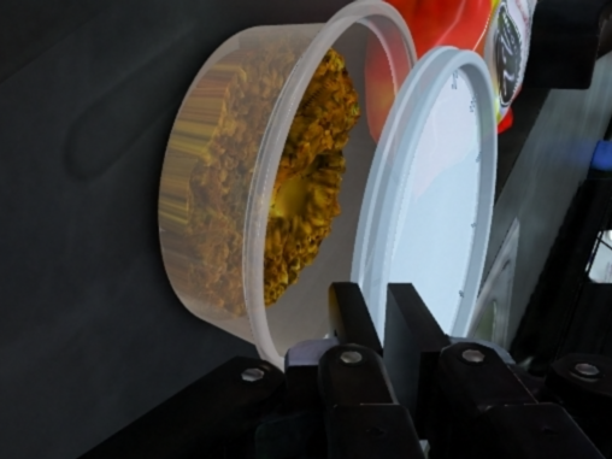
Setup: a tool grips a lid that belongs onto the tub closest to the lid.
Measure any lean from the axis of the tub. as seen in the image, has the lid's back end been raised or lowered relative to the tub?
it's been raised.
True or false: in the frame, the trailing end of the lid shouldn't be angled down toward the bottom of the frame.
False
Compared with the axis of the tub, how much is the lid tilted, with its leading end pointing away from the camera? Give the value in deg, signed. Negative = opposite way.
+1
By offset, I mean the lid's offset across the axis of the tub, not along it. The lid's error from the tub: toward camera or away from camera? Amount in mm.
Away from camera, 13.8 mm.
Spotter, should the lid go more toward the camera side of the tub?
Yes
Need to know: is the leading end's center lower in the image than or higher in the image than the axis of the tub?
lower
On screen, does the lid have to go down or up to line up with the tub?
Up
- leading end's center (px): [424, 246]
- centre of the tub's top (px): [354, 205]
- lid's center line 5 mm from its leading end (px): [439, 248]
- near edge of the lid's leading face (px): [356, 234]
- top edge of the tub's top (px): [403, 12]
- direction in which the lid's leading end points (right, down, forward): [-0.85, -0.18, 0.49]
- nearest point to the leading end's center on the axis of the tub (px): [418, 219]
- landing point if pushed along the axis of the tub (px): [363, 231]
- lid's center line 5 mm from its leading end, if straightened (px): [439, 249]
